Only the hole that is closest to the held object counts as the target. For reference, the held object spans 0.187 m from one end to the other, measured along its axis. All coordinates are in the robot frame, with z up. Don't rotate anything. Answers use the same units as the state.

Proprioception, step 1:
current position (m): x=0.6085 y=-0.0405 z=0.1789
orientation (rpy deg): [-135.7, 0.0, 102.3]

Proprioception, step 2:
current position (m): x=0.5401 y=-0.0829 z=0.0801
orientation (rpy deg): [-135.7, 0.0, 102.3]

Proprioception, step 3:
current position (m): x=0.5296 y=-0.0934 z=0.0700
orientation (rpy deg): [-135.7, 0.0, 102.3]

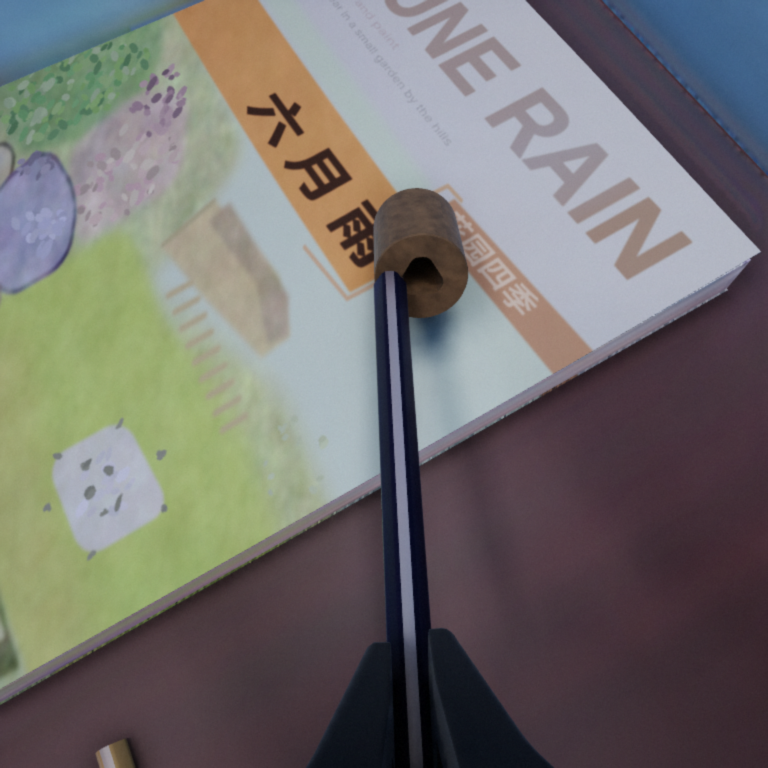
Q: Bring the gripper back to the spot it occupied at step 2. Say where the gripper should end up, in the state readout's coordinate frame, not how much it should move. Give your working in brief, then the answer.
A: Now at x=0.5296 y=-0.0934 z=0.0700
Move by x=0.0105 y=0.0105 z=0.0101
x: 0.5296 + 0.0105 = 0.5401
y: -0.0934 + 0.0105 = -0.0829
z: 0.0700 + 0.0101 = 0.0801
=> x=0.5401 y=-0.0829 z=0.0801

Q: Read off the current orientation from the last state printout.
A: [-135.7, 0.0, 102.3]
